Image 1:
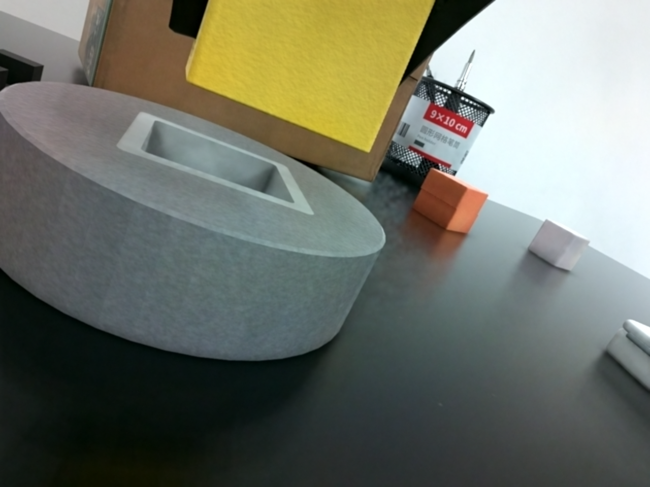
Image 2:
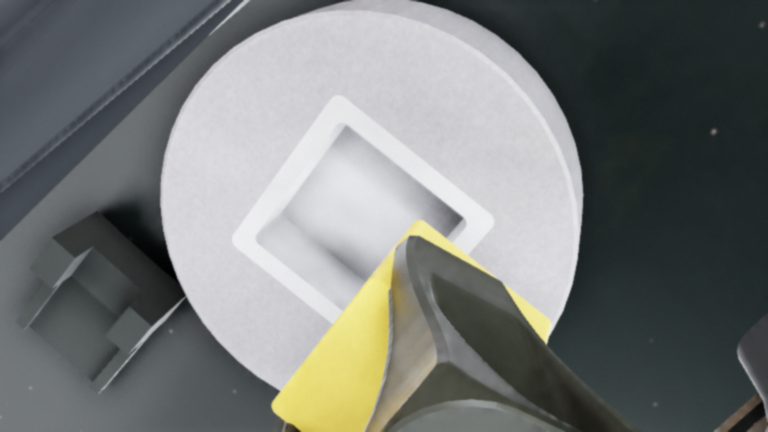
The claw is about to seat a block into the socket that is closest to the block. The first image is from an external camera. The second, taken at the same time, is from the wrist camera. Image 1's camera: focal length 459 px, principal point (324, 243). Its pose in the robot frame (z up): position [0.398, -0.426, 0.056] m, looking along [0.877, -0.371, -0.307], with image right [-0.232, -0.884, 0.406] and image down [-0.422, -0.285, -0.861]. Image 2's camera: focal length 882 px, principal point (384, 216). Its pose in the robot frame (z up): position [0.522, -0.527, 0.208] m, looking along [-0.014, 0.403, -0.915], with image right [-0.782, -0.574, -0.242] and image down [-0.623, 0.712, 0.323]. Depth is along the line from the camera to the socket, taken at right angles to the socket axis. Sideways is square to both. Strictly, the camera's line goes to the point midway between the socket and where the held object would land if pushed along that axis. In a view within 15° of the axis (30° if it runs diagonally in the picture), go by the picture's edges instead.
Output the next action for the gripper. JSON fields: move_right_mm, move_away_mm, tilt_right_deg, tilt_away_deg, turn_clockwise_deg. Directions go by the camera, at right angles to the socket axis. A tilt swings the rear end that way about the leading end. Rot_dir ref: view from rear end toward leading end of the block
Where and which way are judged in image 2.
{"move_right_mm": -25.3, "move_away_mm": -0.6, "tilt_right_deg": 2, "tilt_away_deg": -1, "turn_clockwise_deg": 1}
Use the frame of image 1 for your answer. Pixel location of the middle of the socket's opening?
(220, 158)
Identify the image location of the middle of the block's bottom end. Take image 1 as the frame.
(270, 108)
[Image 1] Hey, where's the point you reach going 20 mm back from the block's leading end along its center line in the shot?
(305, 10)
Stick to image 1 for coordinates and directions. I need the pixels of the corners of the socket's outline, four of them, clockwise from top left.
(155, 119), (275, 164), (295, 204), (139, 150)
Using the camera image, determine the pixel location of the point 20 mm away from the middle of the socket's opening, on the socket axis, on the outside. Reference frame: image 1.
(246, 86)
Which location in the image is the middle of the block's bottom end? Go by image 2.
(435, 329)
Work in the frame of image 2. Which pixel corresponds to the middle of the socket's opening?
(357, 231)
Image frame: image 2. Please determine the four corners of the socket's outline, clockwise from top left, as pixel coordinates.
(340, 119), (470, 222), (372, 334), (252, 239)
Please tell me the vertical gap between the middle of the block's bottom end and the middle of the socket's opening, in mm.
20 mm
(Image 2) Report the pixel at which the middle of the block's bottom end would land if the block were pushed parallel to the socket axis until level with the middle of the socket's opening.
(451, 290)
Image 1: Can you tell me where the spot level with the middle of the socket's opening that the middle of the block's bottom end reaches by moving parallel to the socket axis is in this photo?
(237, 193)
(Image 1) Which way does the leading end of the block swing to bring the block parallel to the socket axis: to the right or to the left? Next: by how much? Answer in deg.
left, 1°
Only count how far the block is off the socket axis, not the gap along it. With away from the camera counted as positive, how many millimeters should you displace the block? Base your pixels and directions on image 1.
24 mm
